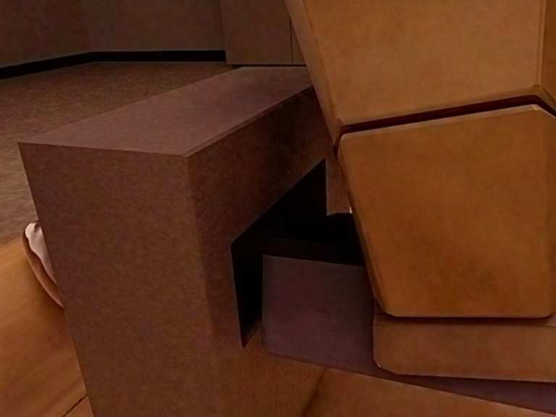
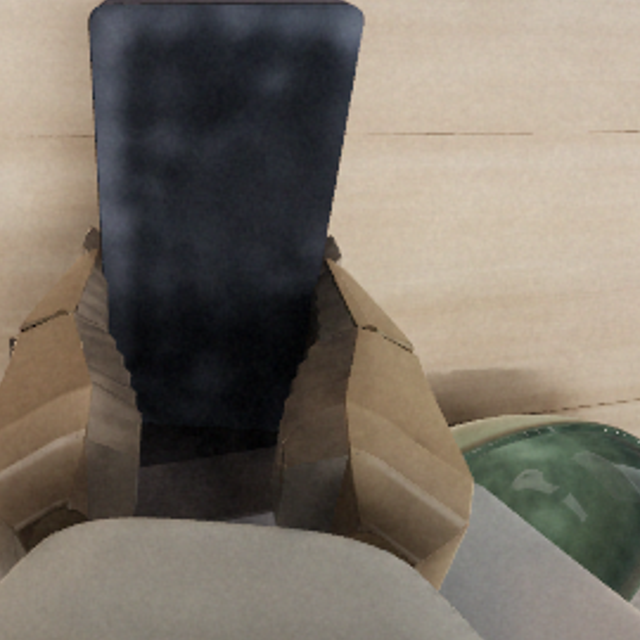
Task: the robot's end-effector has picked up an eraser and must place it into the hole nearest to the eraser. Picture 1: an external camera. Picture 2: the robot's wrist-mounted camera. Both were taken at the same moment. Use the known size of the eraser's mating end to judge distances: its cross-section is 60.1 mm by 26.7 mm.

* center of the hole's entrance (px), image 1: [289, 239]
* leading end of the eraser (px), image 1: [301, 269]
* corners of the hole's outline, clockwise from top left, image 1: [230, 244], [325, 157], [327, 237], [242, 350]
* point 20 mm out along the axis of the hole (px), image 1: [360, 250]
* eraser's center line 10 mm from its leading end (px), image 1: [336, 273]
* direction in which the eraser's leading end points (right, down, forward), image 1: [-0.92, -0.06, 0.39]
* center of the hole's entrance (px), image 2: [199, 426]
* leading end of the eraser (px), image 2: [200, 401]
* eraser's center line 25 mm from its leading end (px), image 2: [203, 339]
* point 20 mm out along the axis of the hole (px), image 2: [203, 375]
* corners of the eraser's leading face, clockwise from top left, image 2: [122, 372], [278, 380], [289, 433], [114, 423]
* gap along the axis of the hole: 4 mm
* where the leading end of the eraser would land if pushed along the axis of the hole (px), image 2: [199, 411]
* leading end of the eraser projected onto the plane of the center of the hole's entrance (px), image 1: [287, 267]
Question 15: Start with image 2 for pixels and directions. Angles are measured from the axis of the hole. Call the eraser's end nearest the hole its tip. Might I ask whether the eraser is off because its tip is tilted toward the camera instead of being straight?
No
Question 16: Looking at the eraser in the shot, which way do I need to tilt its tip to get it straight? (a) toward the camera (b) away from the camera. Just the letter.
a
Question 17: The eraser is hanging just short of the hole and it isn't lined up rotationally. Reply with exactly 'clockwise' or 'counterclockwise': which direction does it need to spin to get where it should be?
counterclockwise
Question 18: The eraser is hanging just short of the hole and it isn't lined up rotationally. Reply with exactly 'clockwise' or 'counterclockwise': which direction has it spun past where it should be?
clockwise
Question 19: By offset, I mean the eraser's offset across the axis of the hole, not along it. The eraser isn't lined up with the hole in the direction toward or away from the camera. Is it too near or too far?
Too far
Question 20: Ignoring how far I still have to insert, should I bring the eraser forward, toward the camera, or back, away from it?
I should bring it forward.
